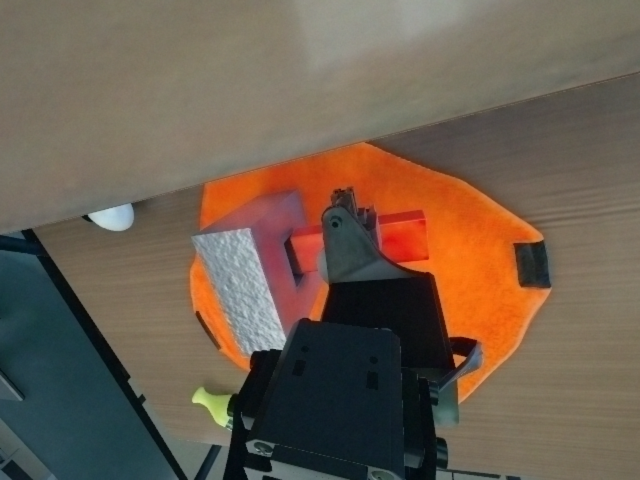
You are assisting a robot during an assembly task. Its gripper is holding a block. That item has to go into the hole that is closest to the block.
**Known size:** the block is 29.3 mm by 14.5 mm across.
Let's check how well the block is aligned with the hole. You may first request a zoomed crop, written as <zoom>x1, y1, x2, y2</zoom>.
<zoom>220, 170, 450, 400</zoom>
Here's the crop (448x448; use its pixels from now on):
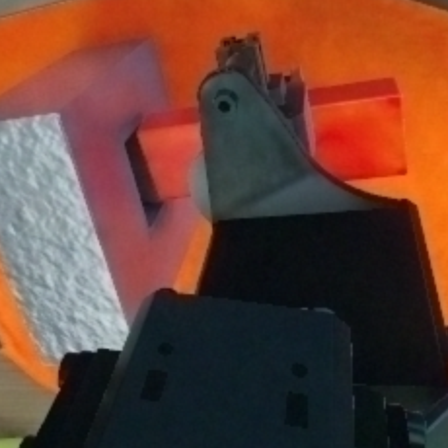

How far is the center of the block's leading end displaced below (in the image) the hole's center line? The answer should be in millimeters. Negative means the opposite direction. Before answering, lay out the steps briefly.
Leading end at [151, 157], hole at [145, 174]
Gap along the axis ≈ 0.7 mm
Pushed straight in, it lands at [149, 157]
Its miss has a component of 16.8 px up in the image
Scale that way ≈ 2.78 px/mm
Offset = 16.8 / 2.78 = 6.0 mm
Final answer: -6.0

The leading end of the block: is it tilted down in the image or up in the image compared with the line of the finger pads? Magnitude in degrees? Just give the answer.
0 degrees

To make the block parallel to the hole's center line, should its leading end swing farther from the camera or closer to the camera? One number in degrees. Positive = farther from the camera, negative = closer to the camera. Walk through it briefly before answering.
If it were straight, the block would be seen about 68° from end-on
It's seen about 69° from end-on
Its tail end leans 69 - 68 = 1° farther from the camera, so its leading end points closer to the camera
Final answer: 1

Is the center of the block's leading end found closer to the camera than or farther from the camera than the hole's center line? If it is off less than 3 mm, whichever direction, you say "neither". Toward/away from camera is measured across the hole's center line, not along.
Farther

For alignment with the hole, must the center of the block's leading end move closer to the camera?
Yes

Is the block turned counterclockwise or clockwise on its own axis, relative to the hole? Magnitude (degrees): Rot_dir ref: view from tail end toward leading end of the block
Counterclockwise, 5 degrees

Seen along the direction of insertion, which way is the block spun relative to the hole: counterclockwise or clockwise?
It's spun counterclockwise.

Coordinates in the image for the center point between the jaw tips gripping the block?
[284, 135]

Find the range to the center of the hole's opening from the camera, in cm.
19.2 cm

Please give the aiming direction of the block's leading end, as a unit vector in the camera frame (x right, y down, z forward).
[-0.95, 0.13, 0.27]
